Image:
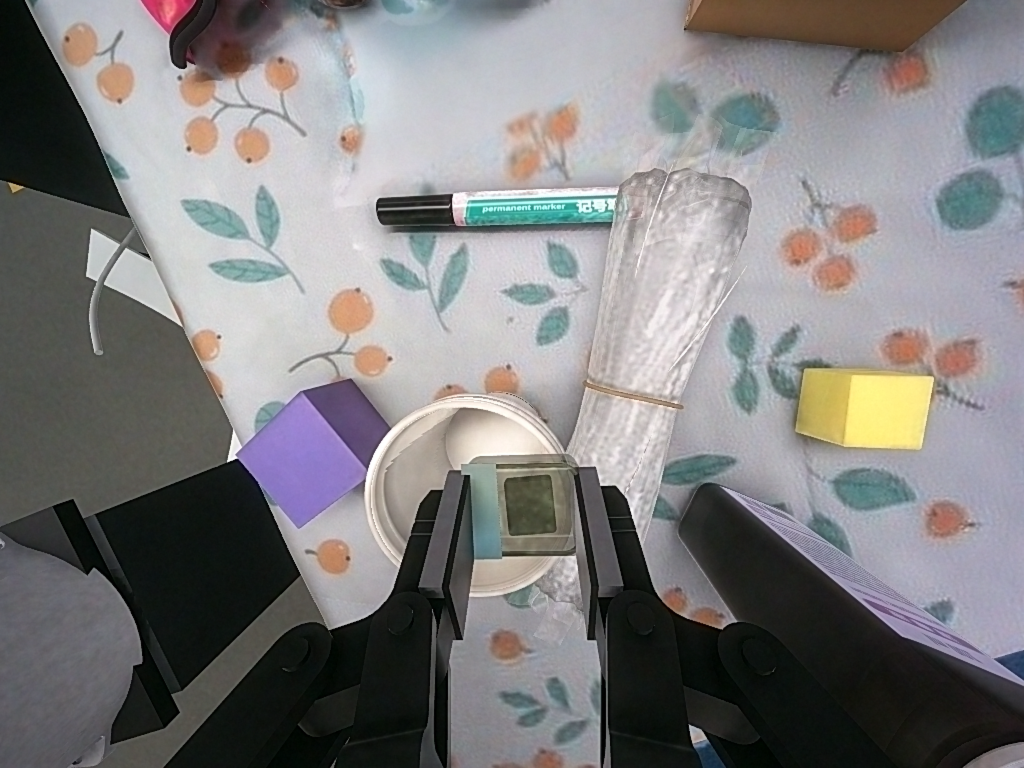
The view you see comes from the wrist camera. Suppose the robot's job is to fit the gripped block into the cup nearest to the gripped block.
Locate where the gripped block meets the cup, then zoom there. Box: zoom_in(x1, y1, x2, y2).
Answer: zoom_in(280, 180, 850, 750)
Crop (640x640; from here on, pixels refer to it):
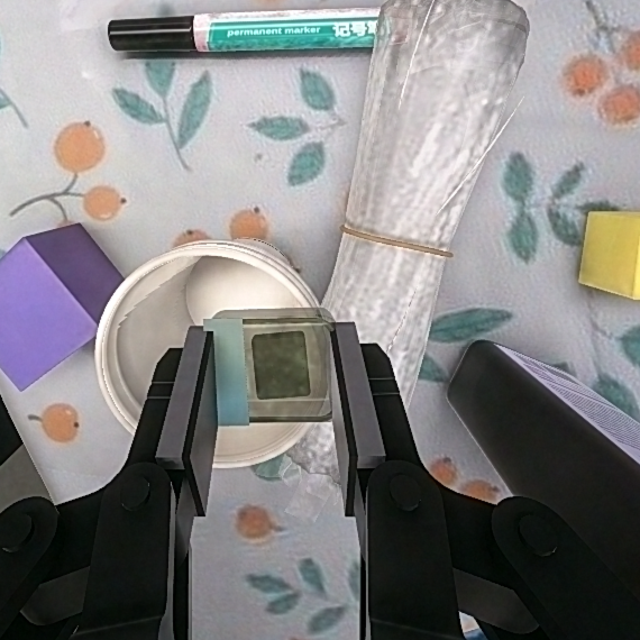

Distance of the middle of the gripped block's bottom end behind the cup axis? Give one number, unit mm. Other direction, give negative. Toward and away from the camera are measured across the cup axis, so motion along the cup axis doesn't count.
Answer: -15

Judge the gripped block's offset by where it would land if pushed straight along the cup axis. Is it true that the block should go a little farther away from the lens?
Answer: Yes

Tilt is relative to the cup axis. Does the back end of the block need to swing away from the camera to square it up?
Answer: Yes

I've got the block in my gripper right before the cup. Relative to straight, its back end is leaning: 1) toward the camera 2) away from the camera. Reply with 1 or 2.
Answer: 1

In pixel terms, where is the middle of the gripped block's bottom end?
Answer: (274, 354)

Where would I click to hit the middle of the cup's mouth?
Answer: (210, 363)

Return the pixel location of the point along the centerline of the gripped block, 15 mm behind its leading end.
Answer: (272, 373)

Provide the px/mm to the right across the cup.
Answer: 3.1

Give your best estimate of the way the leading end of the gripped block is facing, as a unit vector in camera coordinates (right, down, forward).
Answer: [0.07, -0.03, 1.00]

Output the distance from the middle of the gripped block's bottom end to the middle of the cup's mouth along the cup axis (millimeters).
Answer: 13 mm

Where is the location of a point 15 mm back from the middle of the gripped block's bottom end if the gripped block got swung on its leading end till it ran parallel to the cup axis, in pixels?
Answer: (271, 378)

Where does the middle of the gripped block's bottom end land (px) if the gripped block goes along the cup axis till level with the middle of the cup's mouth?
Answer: (276, 337)
